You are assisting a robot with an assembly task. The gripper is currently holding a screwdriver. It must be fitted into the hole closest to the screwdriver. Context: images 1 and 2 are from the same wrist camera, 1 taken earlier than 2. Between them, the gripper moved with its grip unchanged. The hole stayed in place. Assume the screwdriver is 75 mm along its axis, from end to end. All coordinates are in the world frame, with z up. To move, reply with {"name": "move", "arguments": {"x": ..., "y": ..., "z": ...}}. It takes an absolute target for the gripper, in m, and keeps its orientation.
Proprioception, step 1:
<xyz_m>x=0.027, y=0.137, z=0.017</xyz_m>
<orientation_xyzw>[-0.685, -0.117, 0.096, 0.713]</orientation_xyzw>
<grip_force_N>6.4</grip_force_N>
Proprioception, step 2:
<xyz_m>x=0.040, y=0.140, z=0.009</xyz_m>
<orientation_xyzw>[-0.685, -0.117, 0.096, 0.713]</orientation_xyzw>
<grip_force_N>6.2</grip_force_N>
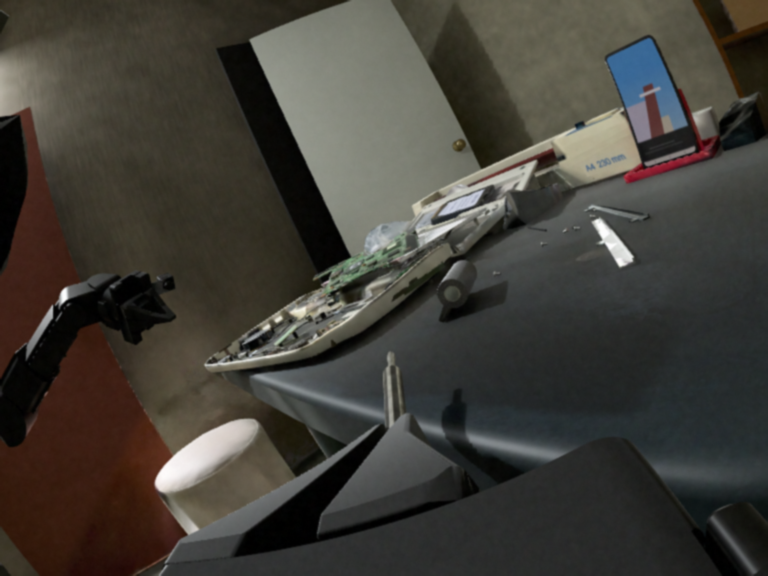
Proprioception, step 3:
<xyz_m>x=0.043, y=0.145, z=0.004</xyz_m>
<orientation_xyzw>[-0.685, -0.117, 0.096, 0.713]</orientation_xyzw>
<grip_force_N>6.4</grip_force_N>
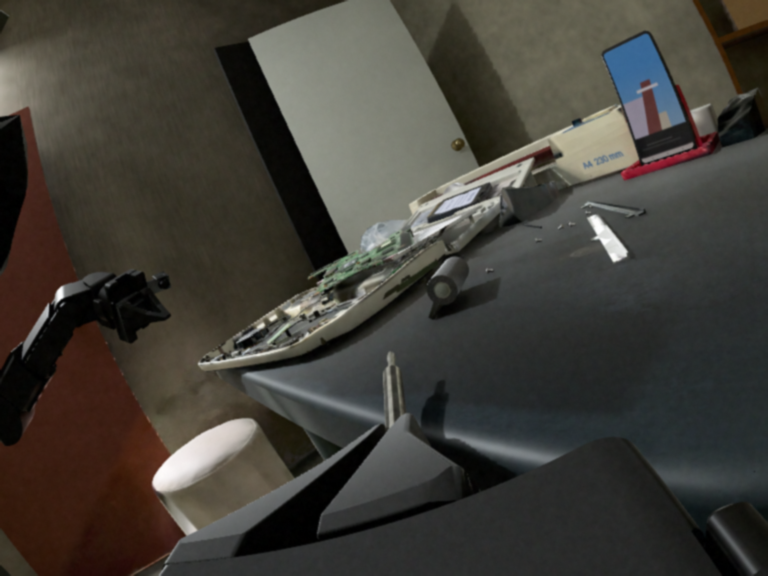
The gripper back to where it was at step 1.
{"name": "move", "arguments": {"x": 0.027, "y": 0.137, "z": 0.017}}
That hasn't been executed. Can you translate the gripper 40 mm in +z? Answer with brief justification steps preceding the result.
Now at x=0.043, y=0.145, z=0.004
Move by x=0.000, y=0.000, z=0.040
x: 0.043 + 0.000 = 0.043
y: 0.145 + 0.000 = 0.145
z: 0.004 + 0.040 = 0.044
Final answer: {"name": "move", "arguments": {"x": 0.043, "y": 0.145, "z": 0.044}}
